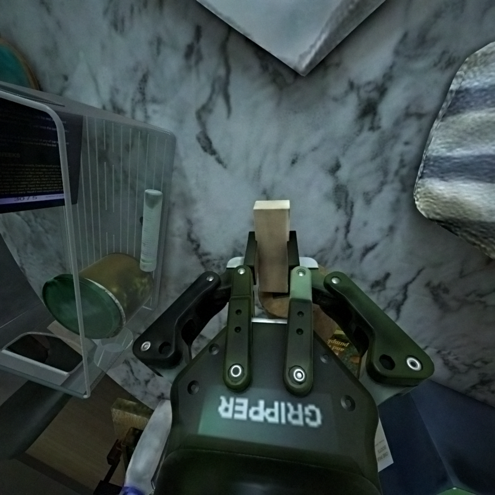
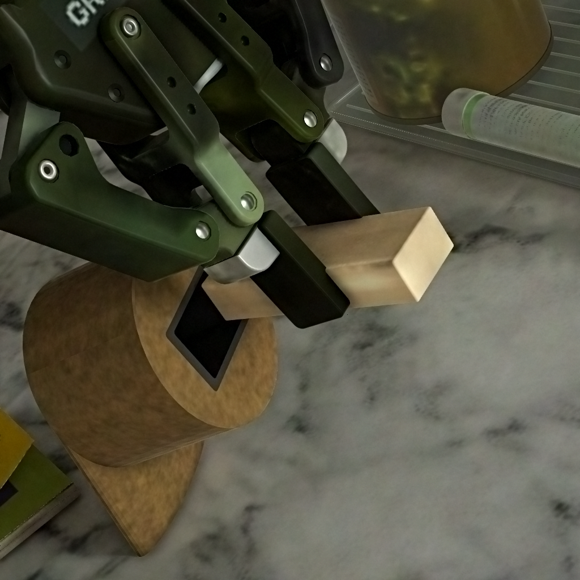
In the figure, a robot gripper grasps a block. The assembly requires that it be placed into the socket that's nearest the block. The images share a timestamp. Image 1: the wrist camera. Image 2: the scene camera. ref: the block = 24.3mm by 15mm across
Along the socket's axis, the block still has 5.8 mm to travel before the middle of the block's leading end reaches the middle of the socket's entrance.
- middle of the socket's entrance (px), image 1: (292, 285)
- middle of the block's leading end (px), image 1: (273, 286)
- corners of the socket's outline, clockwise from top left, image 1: (276, 279), (308, 273), (311, 291), (276, 296)
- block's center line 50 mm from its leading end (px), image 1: (272, 237)
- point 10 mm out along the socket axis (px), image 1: (290, 277)
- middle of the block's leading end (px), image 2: (232, 277)
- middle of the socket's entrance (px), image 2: (209, 324)
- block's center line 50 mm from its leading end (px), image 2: (352, 262)
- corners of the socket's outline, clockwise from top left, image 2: (204, 269), (243, 315), (215, 379), (173, 333)
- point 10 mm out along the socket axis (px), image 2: (233, 314)
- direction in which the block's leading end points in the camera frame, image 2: [-0.72, 0.08, 0.69]
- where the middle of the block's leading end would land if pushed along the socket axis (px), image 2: (218, 283)
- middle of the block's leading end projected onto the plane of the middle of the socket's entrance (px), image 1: (275, 290)
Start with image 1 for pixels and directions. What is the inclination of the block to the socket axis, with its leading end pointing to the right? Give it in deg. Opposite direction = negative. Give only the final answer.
-15
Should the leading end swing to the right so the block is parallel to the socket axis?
yes
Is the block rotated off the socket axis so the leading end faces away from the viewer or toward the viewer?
toward
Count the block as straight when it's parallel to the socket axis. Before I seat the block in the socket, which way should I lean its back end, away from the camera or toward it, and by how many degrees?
Toward the camera, by 2 degrees.
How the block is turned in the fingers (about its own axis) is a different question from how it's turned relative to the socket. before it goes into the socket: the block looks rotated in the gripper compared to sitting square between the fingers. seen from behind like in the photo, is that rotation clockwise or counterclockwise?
clockwise
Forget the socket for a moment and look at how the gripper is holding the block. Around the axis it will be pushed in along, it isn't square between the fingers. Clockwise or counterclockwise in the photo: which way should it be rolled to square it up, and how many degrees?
counterclockwise, 2 degrees
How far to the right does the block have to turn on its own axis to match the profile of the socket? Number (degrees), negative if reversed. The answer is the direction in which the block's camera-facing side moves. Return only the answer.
+2
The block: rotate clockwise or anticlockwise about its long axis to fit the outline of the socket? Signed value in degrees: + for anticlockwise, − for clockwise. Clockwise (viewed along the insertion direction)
+2
